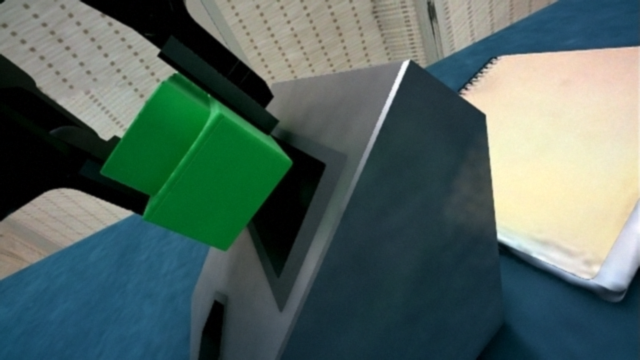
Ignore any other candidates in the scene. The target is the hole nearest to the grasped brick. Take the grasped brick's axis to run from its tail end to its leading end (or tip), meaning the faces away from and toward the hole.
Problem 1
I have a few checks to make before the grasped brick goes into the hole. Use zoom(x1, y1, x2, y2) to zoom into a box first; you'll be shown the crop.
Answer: zoom(50, 20, 390, 360)
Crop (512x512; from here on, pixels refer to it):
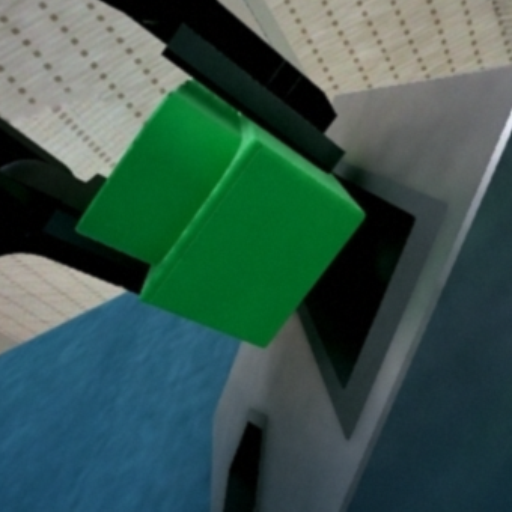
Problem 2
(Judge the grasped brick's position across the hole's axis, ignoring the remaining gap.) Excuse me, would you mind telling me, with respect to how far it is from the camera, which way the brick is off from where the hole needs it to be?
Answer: Too far from the camera
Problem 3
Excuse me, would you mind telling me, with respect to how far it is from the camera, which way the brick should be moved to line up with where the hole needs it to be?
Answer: Nearer the camera
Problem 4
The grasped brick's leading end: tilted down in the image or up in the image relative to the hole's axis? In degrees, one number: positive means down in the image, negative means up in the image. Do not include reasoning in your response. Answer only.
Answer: +13
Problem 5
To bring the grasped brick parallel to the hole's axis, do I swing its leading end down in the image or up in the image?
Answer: Up
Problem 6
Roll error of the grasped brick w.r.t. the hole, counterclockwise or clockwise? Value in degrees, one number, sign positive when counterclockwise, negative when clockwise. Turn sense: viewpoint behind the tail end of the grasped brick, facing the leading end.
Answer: -7
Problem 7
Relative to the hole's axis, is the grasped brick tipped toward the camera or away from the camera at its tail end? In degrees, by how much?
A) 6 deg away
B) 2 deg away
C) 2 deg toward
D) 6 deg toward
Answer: D
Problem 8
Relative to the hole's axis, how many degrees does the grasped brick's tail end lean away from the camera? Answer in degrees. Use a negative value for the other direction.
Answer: -6
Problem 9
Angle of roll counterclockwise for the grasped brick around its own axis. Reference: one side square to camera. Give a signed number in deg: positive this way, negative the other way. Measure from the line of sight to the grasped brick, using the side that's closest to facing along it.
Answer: -14
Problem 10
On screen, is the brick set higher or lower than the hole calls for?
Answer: higher
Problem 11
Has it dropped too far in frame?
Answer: No
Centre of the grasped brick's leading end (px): (291, 222)
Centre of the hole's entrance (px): (333, 250)
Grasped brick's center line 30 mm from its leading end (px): (170, 150)
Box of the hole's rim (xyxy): [289, 169, 416, 392]
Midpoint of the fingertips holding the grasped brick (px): (261, 204)
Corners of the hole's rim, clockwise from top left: (327, 169), (416, 217), (343, 392), (289, 268)
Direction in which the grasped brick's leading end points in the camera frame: [0.70, 0.48, 0.53]
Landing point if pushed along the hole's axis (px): (326, 233)
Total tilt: 14 deg
